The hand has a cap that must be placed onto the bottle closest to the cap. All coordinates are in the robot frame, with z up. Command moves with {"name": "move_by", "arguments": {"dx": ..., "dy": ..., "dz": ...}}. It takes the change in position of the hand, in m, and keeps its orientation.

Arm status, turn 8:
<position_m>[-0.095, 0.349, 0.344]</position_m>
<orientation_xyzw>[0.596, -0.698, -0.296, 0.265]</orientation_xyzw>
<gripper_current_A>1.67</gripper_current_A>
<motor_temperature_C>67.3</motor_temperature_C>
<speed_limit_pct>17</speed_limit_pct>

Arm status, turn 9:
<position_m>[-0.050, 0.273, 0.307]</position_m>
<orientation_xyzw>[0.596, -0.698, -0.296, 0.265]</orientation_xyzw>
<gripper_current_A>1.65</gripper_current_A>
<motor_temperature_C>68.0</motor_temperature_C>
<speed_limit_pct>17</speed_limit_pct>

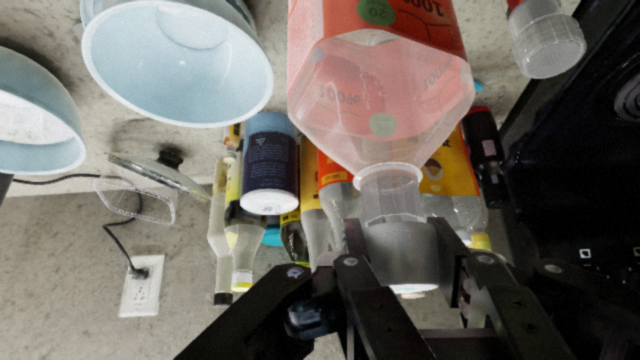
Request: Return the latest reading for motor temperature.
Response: 68.0 C

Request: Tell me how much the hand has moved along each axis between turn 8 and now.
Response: [0.045, -0.076, -0.037]

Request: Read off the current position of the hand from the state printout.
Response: [-0.050, 0.273, 0.307]
